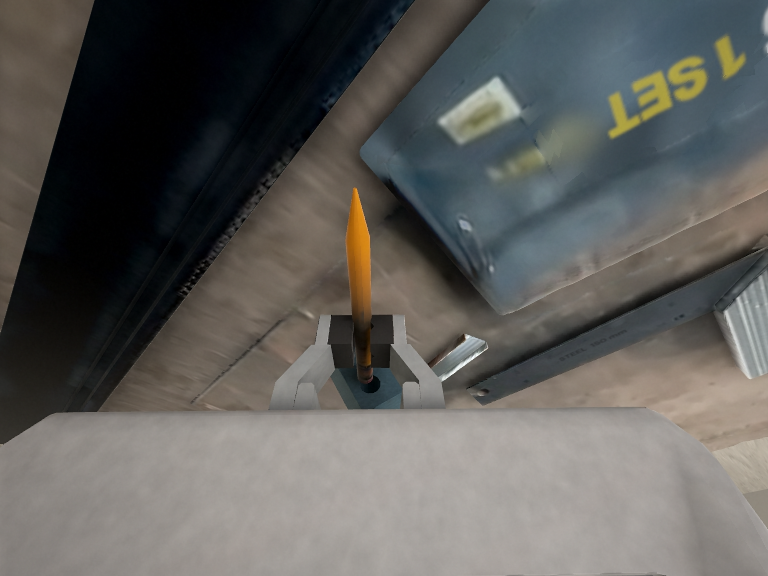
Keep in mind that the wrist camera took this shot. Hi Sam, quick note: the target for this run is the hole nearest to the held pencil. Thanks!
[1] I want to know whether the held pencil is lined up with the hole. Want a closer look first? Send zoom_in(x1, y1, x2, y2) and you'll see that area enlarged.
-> zoom_in(320, 330, 420, 430)
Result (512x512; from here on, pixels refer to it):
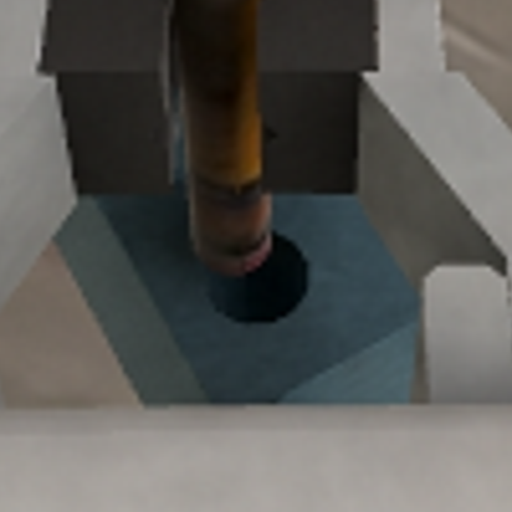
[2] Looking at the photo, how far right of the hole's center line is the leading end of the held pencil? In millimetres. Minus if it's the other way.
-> -2.3
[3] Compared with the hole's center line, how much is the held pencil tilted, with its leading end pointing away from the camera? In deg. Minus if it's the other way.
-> 4
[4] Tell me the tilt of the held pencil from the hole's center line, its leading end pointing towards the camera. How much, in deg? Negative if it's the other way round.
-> -4
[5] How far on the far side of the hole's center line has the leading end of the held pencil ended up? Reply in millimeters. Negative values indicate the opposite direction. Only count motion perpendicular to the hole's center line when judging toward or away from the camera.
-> 3.2
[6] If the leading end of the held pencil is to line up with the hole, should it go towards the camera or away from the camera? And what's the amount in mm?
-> towards, 3.2 mm
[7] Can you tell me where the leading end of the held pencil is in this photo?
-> [233, 248]
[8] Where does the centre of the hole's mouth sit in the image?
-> [256, 276]
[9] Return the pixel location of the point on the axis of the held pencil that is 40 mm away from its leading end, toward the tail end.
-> [220, 17]
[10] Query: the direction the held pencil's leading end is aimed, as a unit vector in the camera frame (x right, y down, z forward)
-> [-0.01, 0.71, 0.70]
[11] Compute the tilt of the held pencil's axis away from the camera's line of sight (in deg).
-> 29°
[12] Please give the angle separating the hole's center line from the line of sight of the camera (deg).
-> 32°
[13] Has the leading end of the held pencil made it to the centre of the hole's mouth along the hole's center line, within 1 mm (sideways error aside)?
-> yes
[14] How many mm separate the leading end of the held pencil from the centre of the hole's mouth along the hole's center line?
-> 0.5 mm
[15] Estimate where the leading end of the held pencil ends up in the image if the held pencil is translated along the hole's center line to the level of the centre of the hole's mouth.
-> [233, 251]
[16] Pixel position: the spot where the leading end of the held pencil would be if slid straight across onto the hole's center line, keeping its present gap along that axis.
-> [256, 273]
